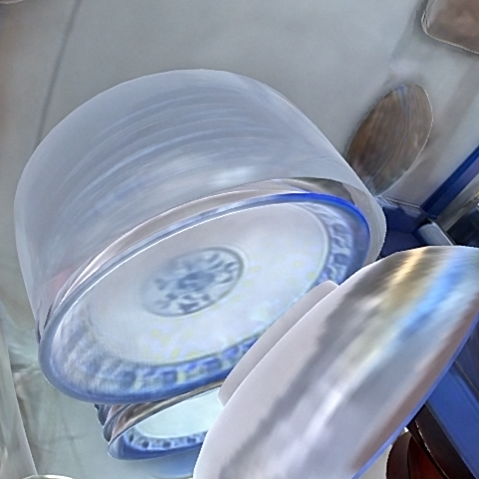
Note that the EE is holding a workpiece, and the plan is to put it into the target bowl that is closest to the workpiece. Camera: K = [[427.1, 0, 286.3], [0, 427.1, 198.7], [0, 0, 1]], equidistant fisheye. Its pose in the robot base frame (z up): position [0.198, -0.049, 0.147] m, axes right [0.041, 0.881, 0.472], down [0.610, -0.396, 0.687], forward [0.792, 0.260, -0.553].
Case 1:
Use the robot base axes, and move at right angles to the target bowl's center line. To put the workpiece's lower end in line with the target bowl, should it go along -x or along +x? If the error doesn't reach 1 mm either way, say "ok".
+x
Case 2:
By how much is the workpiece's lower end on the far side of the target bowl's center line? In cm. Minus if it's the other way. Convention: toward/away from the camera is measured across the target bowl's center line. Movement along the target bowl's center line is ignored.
-2.3
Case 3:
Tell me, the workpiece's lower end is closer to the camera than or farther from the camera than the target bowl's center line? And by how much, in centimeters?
closer, 2.3 cm
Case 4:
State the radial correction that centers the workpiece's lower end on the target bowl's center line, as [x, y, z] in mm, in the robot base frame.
[24.1, -19.0, 0.0]
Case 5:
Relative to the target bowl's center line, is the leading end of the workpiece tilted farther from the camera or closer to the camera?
closer
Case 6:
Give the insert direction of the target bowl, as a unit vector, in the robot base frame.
[0.00, 0.00, -1.00]
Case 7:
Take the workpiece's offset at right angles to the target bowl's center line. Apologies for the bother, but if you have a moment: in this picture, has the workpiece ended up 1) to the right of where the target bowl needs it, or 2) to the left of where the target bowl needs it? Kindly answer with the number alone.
1
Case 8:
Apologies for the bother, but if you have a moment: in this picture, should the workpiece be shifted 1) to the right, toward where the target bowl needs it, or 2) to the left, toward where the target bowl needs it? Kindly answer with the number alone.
2
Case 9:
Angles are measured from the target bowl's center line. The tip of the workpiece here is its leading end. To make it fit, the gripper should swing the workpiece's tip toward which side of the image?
Right
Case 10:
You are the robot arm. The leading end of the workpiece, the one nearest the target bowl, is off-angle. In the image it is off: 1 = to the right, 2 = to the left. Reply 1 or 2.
2
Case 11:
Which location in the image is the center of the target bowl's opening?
x=219, y=326
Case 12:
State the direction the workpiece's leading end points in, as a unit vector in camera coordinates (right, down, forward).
[-0.73, -0.58, 0.36]
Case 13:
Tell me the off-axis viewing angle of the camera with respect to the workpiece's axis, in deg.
81 degrees
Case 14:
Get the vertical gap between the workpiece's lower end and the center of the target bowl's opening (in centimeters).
2.9 cm
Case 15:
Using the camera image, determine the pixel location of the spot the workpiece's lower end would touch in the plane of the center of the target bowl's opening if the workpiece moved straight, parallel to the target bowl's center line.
x=247, y=289
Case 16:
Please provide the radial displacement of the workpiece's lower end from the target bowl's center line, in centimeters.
3.1 cm
